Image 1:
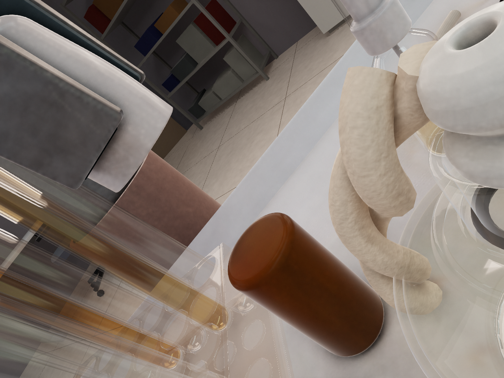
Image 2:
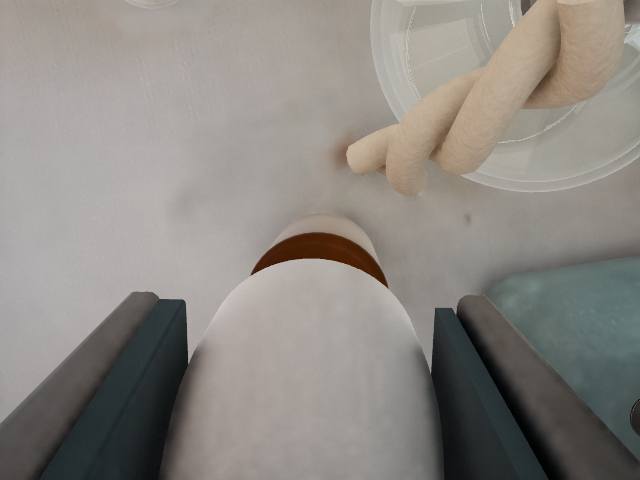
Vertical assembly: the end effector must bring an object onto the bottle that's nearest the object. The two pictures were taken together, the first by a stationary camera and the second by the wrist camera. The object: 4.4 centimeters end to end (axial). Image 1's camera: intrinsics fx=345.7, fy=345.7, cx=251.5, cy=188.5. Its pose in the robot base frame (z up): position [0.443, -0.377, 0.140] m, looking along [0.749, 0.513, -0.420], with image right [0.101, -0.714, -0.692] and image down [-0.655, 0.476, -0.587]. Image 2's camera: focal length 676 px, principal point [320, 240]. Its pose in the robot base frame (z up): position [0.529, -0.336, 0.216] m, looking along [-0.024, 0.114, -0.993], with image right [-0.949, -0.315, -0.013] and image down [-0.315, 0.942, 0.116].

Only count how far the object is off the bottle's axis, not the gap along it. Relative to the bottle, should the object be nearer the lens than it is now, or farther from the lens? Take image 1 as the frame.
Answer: Farther

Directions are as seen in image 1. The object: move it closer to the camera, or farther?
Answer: Farther

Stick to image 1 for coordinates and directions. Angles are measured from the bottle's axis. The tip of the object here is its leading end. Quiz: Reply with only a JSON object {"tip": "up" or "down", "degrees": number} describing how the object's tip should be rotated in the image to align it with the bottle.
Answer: {"tip": "down", "degrees": 6}

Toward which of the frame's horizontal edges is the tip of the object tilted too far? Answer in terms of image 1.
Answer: Toward the top edge

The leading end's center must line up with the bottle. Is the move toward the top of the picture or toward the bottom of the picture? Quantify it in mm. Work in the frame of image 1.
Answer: 3.3 mm down

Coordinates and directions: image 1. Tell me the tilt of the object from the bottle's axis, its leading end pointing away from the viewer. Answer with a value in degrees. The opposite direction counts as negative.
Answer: -3
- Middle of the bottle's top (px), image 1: [255, 246]
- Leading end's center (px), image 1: [144, 149]
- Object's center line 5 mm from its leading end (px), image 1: [129, 139]
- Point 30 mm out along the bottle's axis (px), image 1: [190, 197]
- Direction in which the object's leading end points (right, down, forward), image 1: [0.77, 0.51, 0.38]
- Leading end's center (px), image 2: [311, 361]
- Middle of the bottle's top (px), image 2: [318, 308]
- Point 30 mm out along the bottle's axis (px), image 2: [315, 346]
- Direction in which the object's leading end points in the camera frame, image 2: [0.02, -0.22, 0.97]
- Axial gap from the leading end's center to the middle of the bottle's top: 50.2 mm
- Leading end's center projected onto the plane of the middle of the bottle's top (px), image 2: [317, 291]
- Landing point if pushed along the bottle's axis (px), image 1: [262, 240]

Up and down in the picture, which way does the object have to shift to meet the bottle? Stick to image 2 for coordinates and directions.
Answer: Down

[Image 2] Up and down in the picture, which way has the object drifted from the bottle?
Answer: Up
